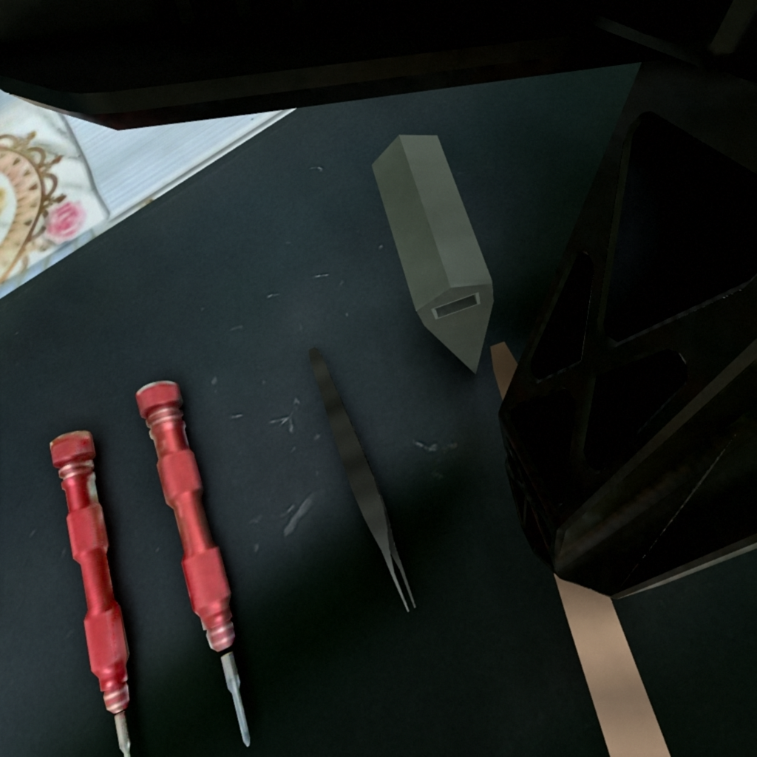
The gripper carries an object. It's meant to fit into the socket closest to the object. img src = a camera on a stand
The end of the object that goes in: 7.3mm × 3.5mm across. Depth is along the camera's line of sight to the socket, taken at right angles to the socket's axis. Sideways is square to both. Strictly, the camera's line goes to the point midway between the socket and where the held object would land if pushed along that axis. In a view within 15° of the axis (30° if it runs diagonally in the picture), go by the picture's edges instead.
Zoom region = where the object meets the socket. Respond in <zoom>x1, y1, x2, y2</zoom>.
<zoom>400, 250, 550, 400</zoom>
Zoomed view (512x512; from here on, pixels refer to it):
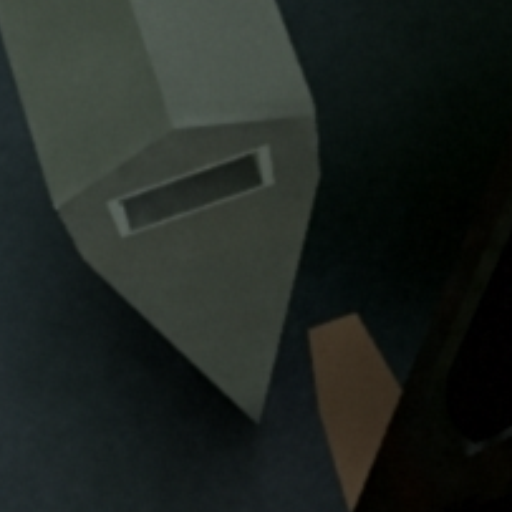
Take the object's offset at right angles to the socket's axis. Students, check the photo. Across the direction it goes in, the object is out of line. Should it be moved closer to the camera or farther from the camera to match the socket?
Closer
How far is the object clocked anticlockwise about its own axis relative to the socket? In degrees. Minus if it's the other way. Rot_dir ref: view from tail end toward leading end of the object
7
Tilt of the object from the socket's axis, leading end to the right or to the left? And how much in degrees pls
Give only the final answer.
right, 1°
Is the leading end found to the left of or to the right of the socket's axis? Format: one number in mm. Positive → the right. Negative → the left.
5.8
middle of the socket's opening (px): [192, 192]
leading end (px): [334, 326]
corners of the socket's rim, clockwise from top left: [118, 200], [257, 150], [263, 185], [130, 231]
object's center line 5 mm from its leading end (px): [358, 394]
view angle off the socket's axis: 66°
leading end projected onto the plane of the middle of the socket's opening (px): [291, 206]
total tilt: 1°
